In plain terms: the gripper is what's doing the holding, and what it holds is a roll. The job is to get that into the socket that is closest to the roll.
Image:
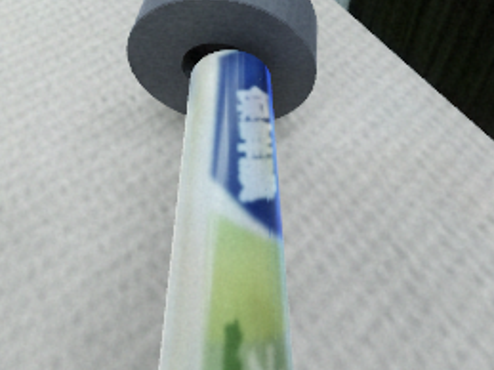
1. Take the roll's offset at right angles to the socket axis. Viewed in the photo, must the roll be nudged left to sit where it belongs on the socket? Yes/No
Yes
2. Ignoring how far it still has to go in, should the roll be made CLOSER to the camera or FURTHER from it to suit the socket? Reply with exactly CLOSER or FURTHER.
FURTHER
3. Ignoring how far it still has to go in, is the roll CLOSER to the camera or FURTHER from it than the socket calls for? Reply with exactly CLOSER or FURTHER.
CLOSER
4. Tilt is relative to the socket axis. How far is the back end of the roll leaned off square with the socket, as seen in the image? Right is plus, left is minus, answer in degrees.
6°
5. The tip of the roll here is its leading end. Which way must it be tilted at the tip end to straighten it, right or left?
right
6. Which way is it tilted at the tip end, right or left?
left
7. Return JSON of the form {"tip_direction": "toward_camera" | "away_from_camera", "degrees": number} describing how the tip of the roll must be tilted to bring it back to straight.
{"tip_direction": "toward_camera", "degrees": 9}
